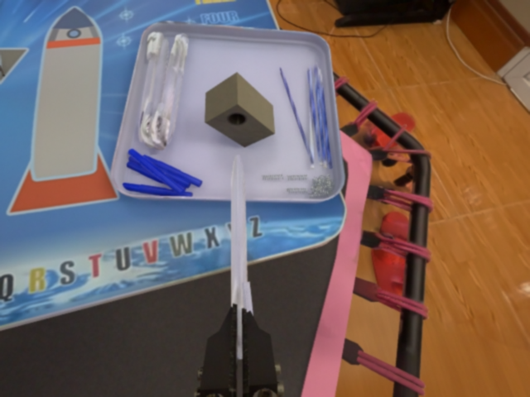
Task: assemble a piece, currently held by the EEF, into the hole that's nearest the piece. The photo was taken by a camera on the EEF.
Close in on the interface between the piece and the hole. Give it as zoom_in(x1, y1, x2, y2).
zoom_in(180, 80, 300, 200)
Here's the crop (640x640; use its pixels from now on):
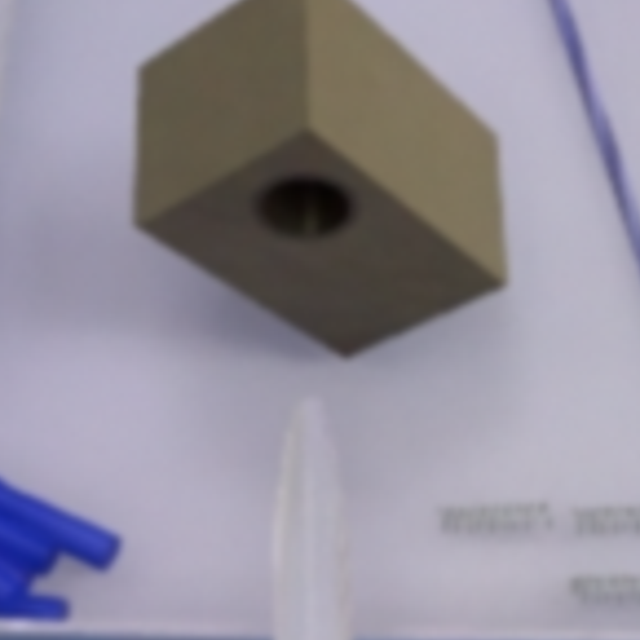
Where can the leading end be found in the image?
(310, 403)
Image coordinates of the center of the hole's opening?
(305, 207)
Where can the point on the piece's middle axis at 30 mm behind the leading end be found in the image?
(312, 610)
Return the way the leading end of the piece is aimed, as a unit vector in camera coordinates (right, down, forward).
[-0.04, -0.94, 0.34]
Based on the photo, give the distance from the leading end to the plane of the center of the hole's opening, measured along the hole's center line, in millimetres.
31 mm
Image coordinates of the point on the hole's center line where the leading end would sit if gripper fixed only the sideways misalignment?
(309, 398)
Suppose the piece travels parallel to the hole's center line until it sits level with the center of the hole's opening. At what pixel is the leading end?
(306, 214)
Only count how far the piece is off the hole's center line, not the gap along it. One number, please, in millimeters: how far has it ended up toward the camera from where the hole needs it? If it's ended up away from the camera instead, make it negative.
-2 mm
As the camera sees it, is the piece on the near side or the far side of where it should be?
the far side
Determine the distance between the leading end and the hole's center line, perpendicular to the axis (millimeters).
2 mm
